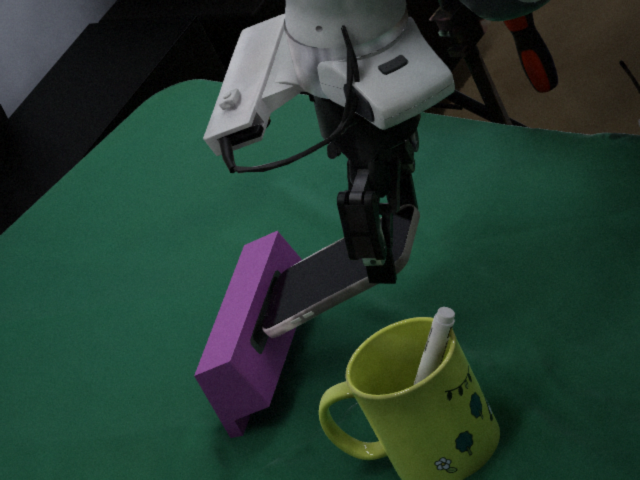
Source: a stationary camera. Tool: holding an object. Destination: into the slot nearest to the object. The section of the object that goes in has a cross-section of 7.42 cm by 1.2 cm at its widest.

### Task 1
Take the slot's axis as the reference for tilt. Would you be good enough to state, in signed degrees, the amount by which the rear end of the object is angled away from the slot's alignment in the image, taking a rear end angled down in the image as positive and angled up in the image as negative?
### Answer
-4°
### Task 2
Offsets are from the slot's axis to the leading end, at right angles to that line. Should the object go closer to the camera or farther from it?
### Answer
Closer
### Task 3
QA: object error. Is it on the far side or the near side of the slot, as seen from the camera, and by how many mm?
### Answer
Far side, 2.4 mm
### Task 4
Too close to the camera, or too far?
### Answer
Too far.
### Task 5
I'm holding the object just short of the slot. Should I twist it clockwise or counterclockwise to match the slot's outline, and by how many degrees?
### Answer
Clockwise, 2 degrees.
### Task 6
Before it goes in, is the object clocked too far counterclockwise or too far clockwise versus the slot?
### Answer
counterclockwise
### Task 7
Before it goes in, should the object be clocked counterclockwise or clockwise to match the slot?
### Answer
clockwise
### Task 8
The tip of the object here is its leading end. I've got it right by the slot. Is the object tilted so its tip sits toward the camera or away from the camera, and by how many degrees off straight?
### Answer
Tip away from the camera, 3°
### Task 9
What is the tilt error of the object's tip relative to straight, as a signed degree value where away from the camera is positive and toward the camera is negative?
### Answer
+3°
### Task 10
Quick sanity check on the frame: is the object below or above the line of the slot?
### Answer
Above
